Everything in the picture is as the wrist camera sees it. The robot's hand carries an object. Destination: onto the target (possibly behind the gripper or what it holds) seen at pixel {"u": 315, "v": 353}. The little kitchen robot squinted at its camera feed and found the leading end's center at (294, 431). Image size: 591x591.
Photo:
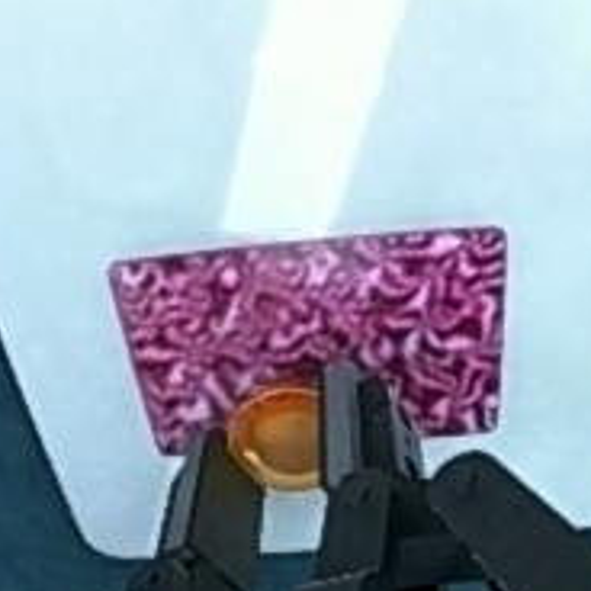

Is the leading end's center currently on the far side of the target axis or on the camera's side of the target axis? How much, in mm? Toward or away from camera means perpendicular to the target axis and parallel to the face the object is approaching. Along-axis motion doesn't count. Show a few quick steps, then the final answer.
Leading end at (294, 431), target at (315, 353)
Gap along the axis ≈ 11.3 mm
Pushed straight on, it lands at (295, 401)
Its miss has a component of 49.0 px away from the camera
Scale that way ≈ 3.46 px/mm
Offset = 49.0 / 3.46 = 14.2 mm
Final answer: far side, 14.2 mm
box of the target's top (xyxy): [102, 225, 508, 458]
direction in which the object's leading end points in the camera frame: [0.05, -0.62, 0.78]
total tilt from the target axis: 1°
